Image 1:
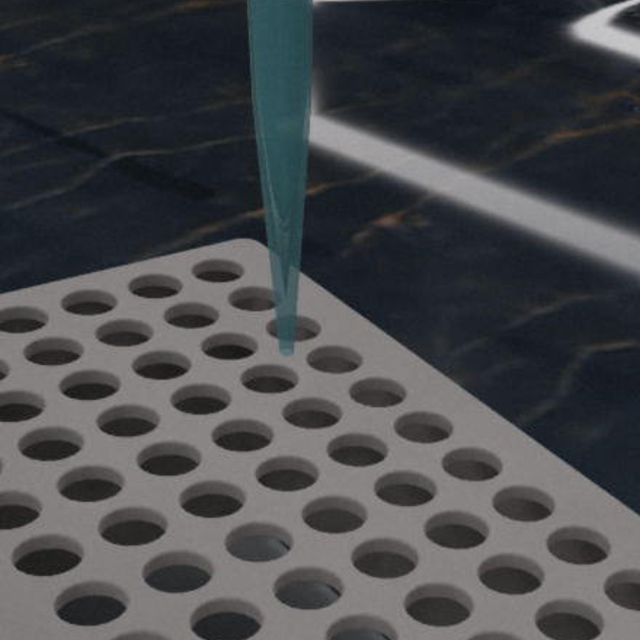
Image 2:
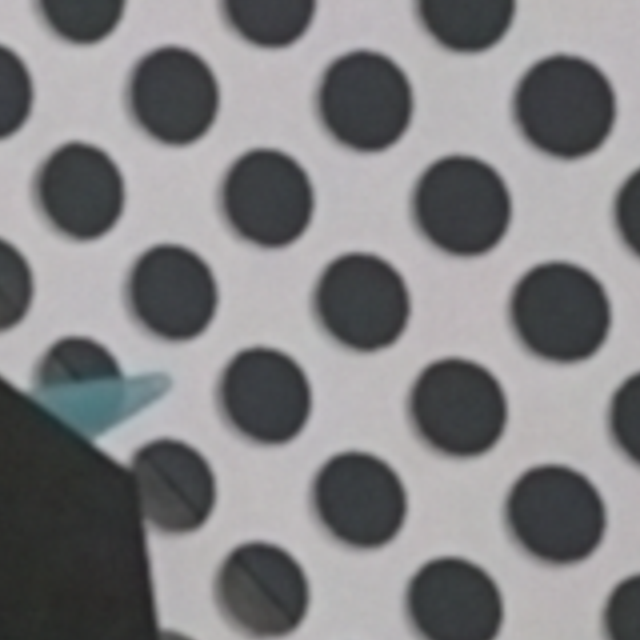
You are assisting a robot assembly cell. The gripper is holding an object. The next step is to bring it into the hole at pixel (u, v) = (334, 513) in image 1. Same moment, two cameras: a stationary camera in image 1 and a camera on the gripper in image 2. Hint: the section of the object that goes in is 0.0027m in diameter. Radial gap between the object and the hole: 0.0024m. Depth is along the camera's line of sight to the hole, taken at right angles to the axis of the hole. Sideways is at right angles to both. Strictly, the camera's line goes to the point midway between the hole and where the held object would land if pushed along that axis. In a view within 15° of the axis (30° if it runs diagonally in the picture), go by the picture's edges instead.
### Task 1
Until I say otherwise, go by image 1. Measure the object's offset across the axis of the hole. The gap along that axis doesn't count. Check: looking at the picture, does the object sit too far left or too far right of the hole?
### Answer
Too far left
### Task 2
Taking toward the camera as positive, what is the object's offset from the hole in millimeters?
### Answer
-4.5 mm
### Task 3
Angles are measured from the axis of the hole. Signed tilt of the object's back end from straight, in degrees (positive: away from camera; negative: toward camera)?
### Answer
-2°
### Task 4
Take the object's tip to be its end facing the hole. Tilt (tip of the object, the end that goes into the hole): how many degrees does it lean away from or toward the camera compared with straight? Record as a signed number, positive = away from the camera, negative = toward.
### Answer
2°
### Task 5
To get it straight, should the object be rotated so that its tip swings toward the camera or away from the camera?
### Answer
Toward the camera
